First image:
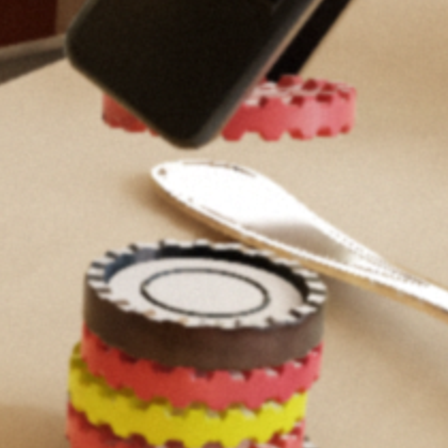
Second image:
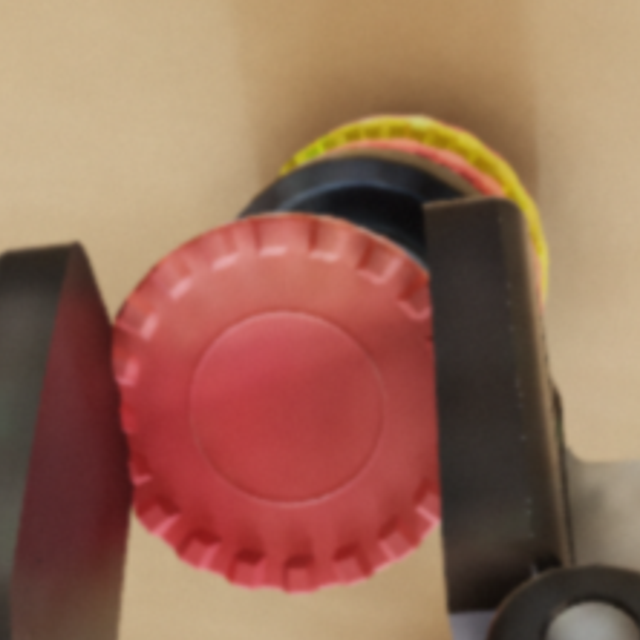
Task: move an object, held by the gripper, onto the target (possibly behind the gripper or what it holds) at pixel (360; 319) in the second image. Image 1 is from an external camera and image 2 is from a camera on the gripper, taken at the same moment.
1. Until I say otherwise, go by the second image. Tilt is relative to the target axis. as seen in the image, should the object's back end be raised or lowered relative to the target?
it should be lowered.
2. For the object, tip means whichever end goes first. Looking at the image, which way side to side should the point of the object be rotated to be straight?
Right
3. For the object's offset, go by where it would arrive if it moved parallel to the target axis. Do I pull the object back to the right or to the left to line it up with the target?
right
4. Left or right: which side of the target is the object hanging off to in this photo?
left
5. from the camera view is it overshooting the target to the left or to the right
to the left
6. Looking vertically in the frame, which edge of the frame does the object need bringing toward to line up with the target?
The top edge
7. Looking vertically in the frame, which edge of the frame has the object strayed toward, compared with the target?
The bottom edge
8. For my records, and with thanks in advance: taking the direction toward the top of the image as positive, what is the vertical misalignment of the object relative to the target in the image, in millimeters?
-1.5 mm
